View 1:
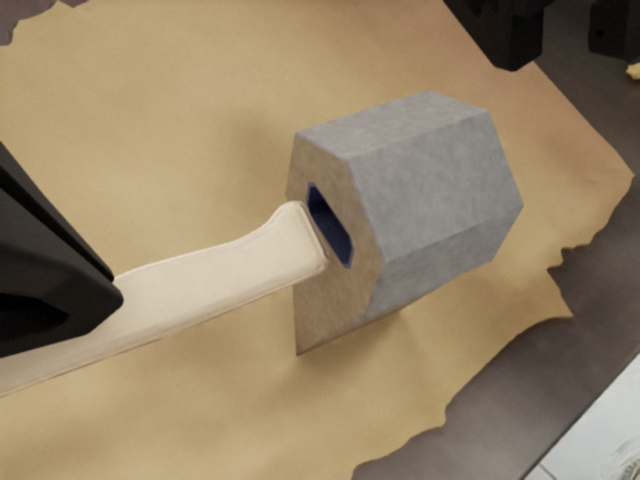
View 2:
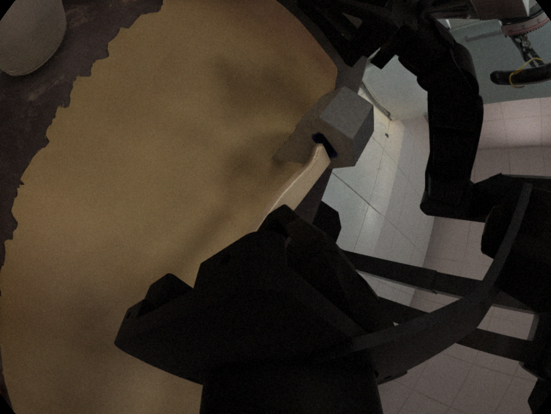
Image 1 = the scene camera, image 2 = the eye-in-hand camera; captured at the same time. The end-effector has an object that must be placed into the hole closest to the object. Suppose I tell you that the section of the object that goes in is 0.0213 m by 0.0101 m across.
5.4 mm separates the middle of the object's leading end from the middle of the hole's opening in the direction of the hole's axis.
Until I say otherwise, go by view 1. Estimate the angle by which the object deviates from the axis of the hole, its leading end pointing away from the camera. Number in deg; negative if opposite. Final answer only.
-4

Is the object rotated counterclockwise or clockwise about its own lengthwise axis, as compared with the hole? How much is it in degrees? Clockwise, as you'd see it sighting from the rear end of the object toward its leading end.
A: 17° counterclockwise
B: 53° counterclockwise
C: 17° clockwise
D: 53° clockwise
C

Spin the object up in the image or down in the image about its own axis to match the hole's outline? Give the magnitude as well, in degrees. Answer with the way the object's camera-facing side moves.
up, 17°

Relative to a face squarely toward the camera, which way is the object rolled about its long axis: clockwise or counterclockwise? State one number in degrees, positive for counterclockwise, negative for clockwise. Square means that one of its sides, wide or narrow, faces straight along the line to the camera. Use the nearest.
13

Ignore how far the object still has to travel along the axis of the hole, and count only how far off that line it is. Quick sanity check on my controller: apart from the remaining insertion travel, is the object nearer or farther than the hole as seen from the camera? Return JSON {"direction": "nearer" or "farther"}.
{"direction": "nearer"}

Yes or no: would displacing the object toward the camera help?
No

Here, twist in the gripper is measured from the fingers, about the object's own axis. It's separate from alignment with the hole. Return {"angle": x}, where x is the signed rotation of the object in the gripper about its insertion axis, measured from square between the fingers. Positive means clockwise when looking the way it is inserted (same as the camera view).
{"angle": 15}

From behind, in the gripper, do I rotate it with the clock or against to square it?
against
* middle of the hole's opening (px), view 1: (329, 225)
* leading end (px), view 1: (316, 234)
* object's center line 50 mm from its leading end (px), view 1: (144, 299)
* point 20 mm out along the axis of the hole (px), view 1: (266, 248)
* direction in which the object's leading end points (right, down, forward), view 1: [0.89, -0.34, 0.31]
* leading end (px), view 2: (323, 152)
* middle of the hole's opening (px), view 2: (324, 145)
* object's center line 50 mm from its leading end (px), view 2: (284, 200)
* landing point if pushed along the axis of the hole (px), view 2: (326, 147)
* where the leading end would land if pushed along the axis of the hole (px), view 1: (332, 227)

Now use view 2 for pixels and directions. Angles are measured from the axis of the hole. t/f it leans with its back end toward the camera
false

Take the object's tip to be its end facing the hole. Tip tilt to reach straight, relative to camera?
2° away from the camera.
